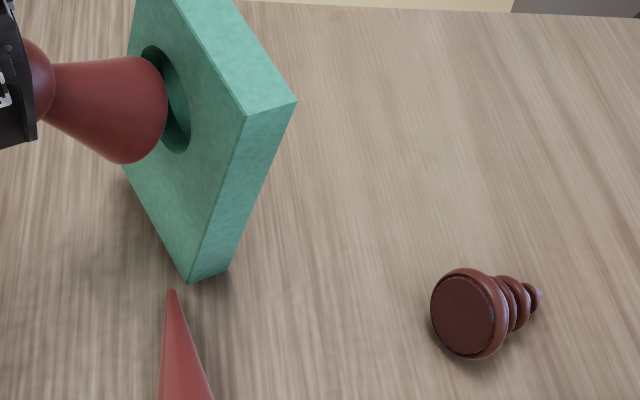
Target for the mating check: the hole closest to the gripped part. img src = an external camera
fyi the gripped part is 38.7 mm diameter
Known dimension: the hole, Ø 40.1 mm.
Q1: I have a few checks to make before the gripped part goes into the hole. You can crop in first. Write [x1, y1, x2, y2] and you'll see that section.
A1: [20, 0, 250, 230]
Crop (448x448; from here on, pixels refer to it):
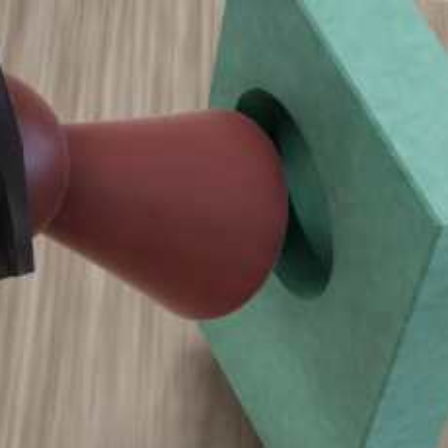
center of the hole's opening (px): (280, 195)
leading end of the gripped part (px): (216, 216)
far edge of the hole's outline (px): (242, 206)
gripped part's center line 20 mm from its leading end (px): (131, 201)
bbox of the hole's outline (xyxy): [231, 87, 333, 299]
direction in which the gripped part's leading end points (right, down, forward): [0.57, 0.06, 0.82]
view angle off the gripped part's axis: 47°
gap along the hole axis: 12.2 mm
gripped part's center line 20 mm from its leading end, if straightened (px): (112, 245)
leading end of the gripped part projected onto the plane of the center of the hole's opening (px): (276, 199)
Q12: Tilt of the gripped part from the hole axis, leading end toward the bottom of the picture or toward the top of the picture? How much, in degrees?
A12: 19° down
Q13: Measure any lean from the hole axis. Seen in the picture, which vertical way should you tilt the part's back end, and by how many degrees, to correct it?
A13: Down, 19°
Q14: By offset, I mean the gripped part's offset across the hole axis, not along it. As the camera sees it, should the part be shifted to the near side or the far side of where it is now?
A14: the near side
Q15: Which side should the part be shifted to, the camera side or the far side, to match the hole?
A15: The camera side, 2.4 mm.
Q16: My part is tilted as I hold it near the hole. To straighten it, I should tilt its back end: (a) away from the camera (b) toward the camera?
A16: a
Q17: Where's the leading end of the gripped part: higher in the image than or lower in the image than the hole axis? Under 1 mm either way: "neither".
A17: neither
